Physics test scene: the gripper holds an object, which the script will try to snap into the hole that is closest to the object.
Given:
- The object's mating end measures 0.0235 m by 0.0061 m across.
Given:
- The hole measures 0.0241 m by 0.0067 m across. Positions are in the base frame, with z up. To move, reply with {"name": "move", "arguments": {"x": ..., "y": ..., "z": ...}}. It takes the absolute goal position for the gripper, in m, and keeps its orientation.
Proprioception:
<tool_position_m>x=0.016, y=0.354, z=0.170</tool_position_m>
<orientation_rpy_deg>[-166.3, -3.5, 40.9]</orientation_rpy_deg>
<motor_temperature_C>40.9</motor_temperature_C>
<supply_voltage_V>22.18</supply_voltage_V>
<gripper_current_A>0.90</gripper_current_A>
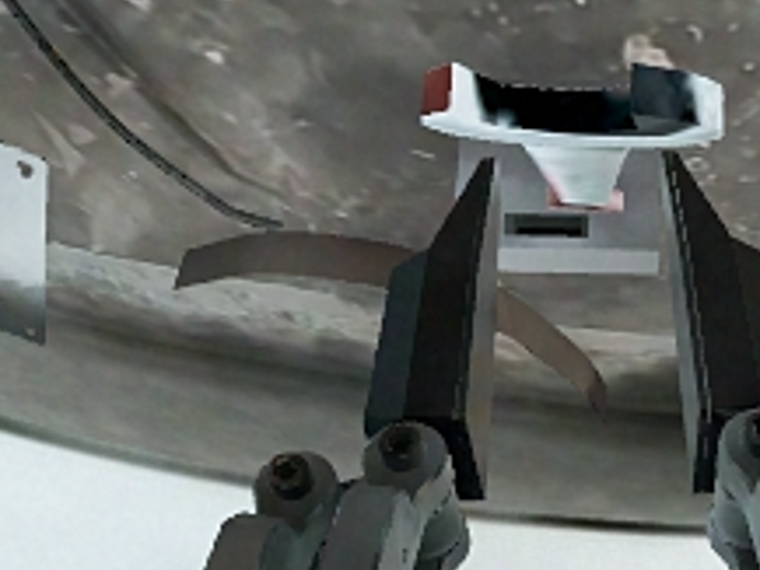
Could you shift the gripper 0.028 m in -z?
{"name": "move", "arguments": {"x": 0.016, "y": 0.354, "z": 0.142}}
